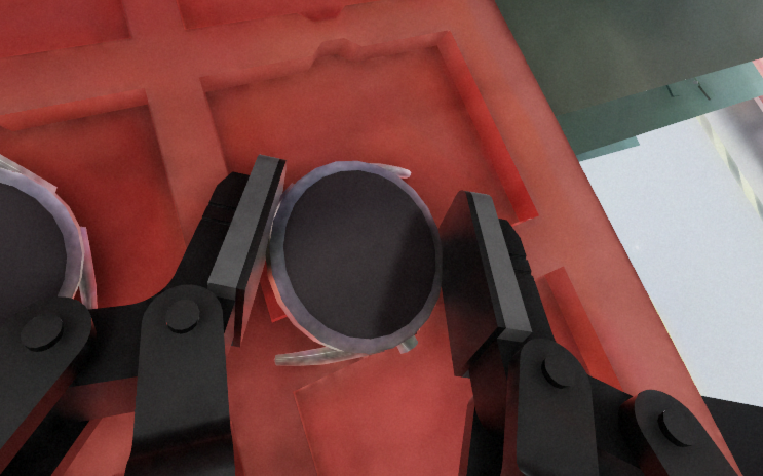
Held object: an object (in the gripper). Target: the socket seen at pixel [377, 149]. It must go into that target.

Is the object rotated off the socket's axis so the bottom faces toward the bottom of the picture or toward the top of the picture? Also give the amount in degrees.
Down, 3°
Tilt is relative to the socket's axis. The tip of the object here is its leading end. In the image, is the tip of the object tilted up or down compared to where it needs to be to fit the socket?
down
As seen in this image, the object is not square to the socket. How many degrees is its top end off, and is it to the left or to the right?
7 degrees, to the right
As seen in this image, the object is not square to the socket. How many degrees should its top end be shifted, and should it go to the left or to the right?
7 degrees, to the left
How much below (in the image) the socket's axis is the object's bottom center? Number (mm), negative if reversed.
33.4
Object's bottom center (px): [348, 255]
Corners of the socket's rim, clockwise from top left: [194, 64], [445, 19], [546, 228], [275, 340]
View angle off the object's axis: 24°
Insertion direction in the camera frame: [-0.24, 0.34, 0.91]
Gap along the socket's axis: 7.7 mm
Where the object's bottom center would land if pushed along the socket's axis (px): [340, 258]
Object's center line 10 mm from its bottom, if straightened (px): [358, 250]
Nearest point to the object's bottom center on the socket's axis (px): [385, 141]
